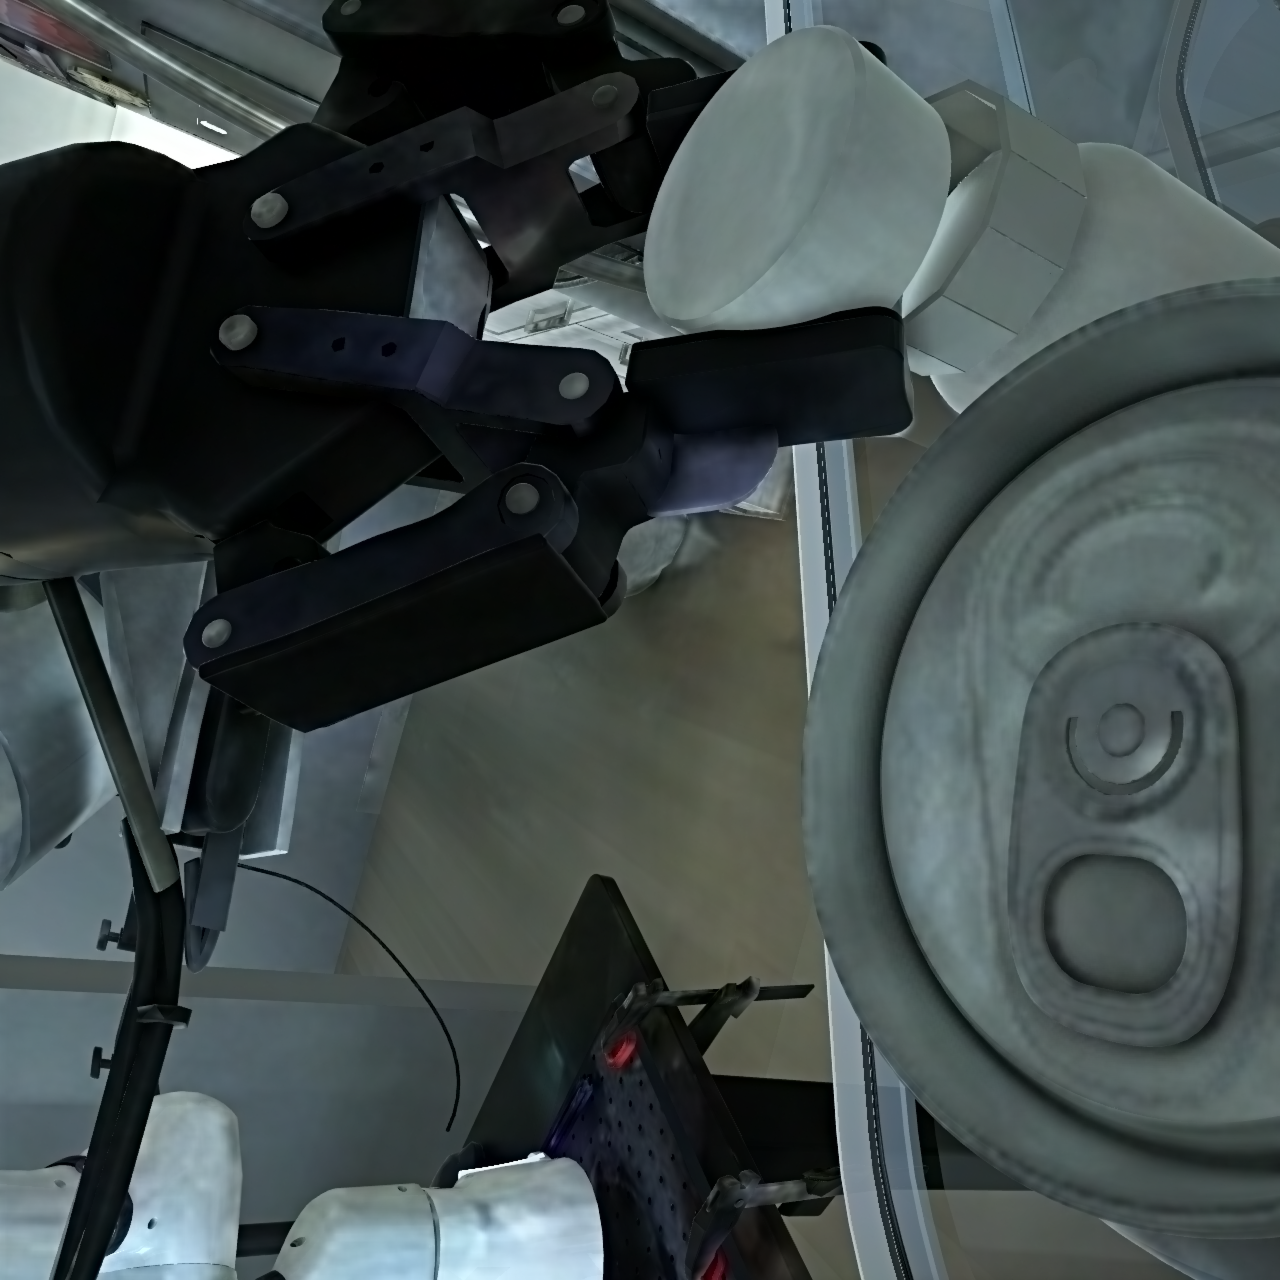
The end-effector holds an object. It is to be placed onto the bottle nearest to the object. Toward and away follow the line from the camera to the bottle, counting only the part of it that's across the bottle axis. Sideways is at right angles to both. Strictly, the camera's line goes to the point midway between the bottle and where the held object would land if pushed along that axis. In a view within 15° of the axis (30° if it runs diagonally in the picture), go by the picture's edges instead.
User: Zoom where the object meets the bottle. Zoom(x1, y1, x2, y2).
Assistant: zoom(550, 0, 1170, 620)
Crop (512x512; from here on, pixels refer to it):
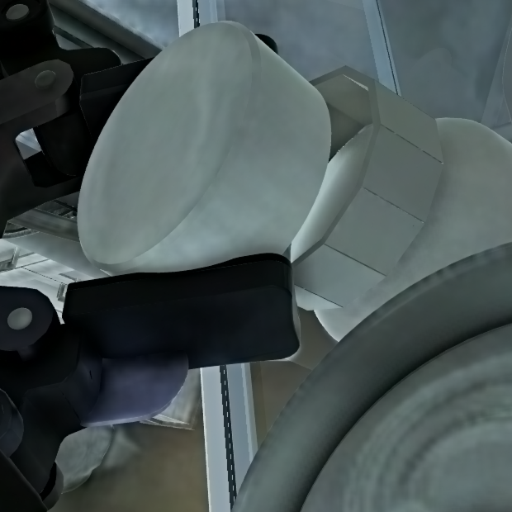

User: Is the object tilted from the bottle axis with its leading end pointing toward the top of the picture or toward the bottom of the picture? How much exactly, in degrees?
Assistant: Down, 6°

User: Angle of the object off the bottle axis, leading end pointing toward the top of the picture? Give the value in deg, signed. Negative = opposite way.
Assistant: -6

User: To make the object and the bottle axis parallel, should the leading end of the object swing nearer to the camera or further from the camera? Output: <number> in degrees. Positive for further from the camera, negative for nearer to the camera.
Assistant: -5

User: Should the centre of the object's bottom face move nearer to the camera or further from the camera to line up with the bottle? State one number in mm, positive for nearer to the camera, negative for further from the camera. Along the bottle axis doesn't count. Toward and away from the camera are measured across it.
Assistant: 4

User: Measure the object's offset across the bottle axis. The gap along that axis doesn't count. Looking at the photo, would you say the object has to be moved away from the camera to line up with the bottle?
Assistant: No
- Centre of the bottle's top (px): (293, 177)
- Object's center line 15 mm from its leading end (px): (169, 157)
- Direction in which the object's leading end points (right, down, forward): [0.78, 0.26, 0.57]
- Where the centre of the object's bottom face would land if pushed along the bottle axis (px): (258, 215)
